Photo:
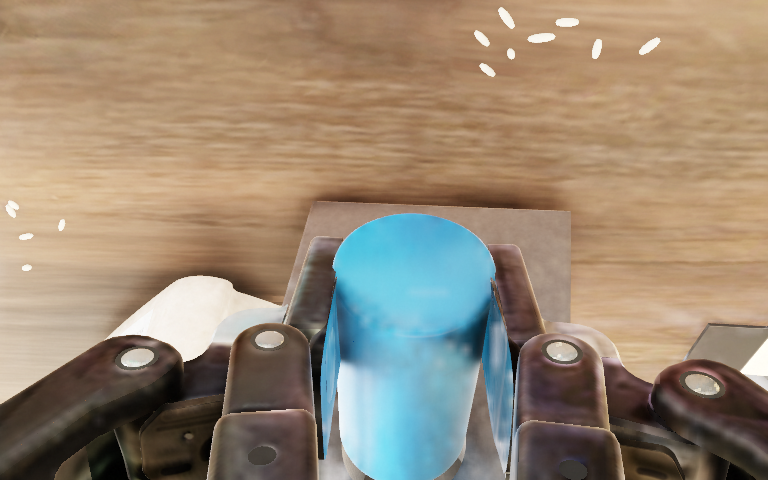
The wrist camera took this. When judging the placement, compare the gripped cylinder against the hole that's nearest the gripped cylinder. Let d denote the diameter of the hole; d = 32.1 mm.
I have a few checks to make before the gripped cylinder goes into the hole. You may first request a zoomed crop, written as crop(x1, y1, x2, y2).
crop(270, 140, 610, 480)
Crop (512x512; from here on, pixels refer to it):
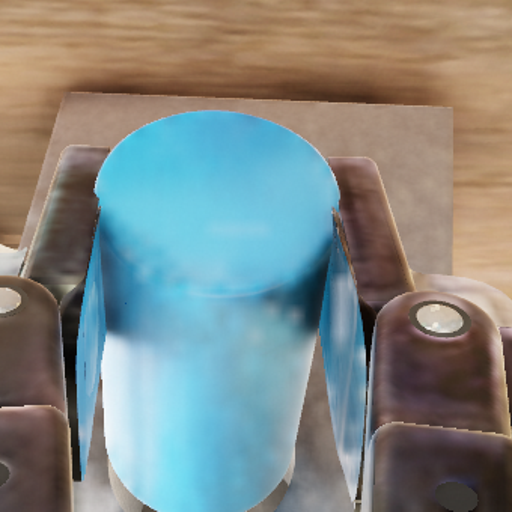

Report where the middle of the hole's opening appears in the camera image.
[201, 453]

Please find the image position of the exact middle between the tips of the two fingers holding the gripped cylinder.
[214, 217]

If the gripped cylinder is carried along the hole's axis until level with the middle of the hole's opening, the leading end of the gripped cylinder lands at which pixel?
[207, 463]

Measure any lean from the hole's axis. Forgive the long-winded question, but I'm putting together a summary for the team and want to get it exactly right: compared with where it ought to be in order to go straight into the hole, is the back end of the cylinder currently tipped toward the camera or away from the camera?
Away

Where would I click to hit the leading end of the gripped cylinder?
[200, 433]

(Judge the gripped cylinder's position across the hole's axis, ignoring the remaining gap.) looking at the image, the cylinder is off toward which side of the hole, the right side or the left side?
the right side

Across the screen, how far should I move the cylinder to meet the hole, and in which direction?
0.6 mm to the left

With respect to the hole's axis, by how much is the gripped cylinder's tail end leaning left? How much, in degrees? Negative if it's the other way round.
-9

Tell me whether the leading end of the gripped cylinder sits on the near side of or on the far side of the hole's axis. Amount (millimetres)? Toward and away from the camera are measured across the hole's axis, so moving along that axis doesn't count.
Near side, 2.1 mm

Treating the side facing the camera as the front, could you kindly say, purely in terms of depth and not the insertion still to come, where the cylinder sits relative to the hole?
In front of it

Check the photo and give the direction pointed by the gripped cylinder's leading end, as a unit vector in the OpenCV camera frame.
[-0.02, 0.69, 0.73]
